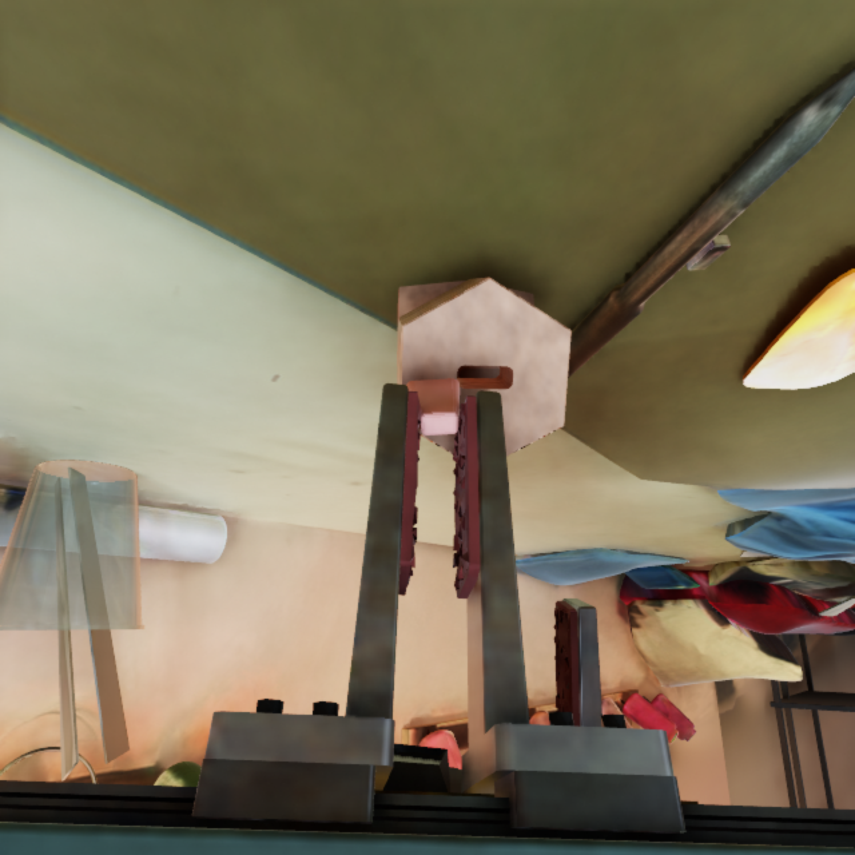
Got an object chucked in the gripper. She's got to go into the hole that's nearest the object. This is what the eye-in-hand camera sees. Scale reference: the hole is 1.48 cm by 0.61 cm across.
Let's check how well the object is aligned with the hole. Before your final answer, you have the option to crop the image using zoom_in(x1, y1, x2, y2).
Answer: zoom_in(300, 270, 590, 560)
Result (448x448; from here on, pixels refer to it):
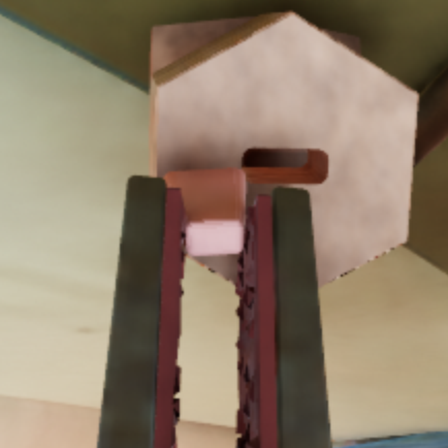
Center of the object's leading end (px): [204, 182]
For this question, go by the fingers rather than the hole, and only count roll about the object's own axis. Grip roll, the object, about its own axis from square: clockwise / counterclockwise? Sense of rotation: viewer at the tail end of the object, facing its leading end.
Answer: Counterclockwise
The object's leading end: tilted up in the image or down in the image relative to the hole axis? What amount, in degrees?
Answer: Up, 4°
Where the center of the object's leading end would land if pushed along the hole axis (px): [203, 180]
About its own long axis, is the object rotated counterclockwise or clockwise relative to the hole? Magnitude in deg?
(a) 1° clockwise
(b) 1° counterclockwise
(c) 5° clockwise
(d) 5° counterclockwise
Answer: d
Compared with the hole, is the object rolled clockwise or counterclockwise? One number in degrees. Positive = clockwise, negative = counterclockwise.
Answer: -5
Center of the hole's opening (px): [285, 166]
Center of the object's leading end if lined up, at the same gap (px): [287, 168]
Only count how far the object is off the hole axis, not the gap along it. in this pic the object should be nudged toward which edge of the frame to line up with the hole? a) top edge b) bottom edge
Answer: a
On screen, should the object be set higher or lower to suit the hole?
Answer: higher
